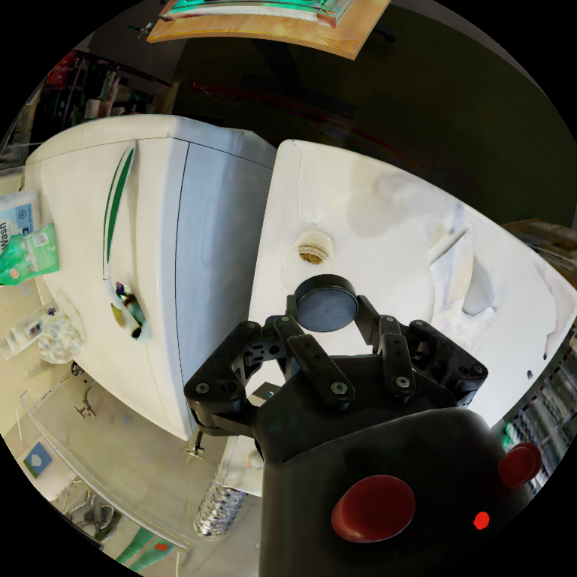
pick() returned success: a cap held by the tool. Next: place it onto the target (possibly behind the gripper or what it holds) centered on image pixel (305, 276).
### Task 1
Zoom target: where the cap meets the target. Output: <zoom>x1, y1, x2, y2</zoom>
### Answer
<zoom>260, 240, 410, 390</zoom>
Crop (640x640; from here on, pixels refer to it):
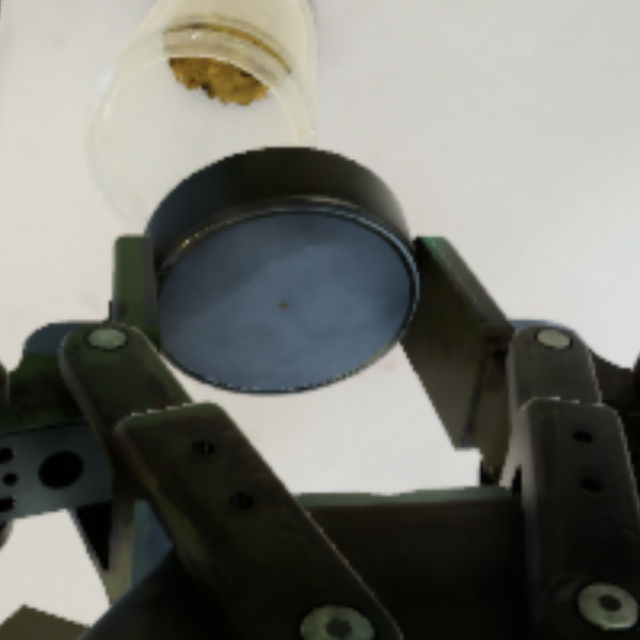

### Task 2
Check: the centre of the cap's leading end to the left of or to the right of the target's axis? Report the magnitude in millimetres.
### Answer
19 mm right

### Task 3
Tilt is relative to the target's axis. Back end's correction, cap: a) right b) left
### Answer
b

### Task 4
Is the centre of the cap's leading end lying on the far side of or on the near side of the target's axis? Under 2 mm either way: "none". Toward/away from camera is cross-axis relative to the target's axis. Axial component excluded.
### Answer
far side

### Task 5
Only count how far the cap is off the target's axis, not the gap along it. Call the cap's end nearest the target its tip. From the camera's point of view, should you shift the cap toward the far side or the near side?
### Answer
The near side

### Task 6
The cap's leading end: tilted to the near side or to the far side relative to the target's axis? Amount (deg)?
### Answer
15° to the near side

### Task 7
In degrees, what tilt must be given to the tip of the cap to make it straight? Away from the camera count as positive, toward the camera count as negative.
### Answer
+15°
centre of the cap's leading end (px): (275, 254)
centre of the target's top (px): (194, 155)
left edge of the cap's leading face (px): (140, 242)
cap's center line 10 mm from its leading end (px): (281, 292)
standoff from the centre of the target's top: 13 mm
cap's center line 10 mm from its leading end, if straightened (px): (271, 278)
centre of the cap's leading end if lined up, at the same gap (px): (185, 179)
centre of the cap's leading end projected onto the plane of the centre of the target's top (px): (279, 225)
